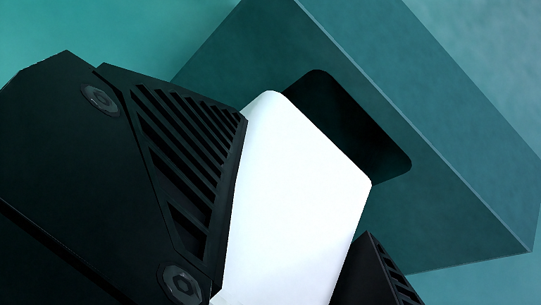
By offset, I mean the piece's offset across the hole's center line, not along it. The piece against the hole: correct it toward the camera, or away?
away

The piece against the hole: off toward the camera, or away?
toward the camera

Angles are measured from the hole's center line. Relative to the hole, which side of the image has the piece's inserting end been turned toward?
Left

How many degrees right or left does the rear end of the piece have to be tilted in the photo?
3° left.

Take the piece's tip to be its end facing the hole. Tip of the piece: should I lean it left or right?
Right.

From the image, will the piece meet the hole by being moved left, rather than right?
No

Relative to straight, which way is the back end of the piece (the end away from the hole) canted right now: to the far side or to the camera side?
Camera side
